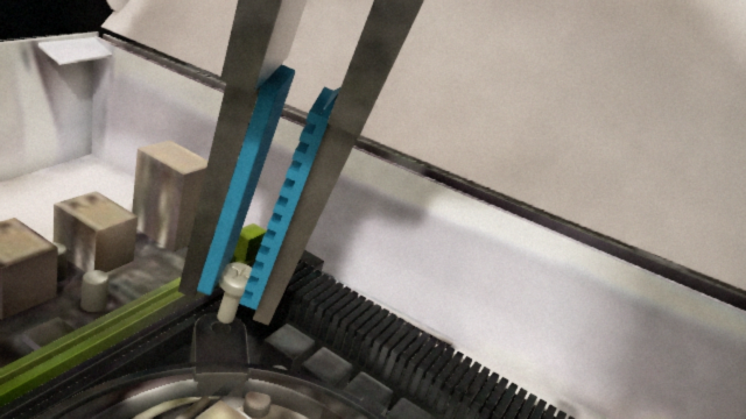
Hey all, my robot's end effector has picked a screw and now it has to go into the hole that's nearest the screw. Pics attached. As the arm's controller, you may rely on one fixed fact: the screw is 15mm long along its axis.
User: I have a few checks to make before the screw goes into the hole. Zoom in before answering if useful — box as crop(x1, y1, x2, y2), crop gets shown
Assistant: crop(160, 240, 280, 360)
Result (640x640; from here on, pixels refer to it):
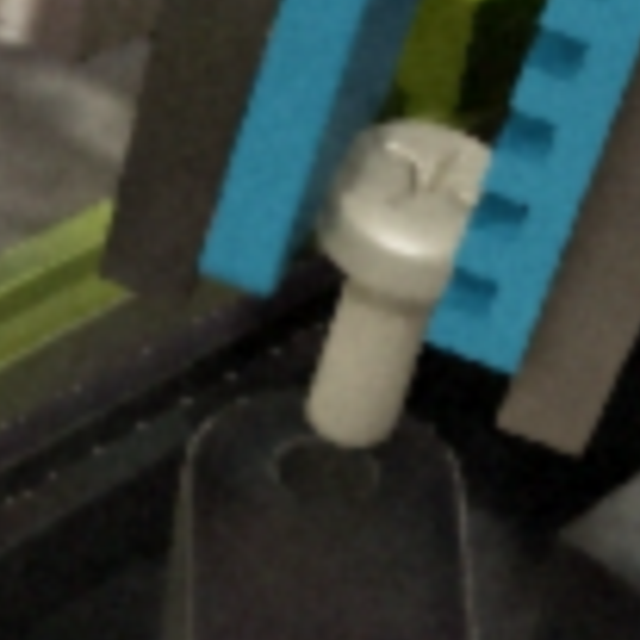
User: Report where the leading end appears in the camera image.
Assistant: (349, 418)
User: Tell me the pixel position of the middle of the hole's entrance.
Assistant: (324, 468)
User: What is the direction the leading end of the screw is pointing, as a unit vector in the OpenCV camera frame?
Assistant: [-0.35, 0.76, 0.55]
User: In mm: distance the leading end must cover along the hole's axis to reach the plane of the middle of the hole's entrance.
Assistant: 1 mm
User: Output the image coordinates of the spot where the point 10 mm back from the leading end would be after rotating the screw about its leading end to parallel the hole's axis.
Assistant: (382, 237)
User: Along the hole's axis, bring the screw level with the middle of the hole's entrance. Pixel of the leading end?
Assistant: (344, 444)
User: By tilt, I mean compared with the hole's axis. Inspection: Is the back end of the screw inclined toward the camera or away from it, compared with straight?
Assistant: The back end is inclined 8° toward the camera.
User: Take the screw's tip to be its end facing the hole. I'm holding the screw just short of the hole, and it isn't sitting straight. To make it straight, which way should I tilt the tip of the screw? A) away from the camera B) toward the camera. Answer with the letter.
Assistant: B
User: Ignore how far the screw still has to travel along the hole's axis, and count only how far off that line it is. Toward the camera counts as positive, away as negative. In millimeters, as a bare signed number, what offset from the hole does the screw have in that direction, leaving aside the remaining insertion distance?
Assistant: -2
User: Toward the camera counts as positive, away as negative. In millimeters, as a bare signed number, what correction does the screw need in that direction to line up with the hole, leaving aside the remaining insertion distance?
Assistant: 2
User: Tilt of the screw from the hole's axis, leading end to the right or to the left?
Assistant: left
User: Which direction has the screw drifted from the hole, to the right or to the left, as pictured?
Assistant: It has drifted to the right.
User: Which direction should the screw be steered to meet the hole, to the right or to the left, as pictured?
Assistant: It should be steered to the left.
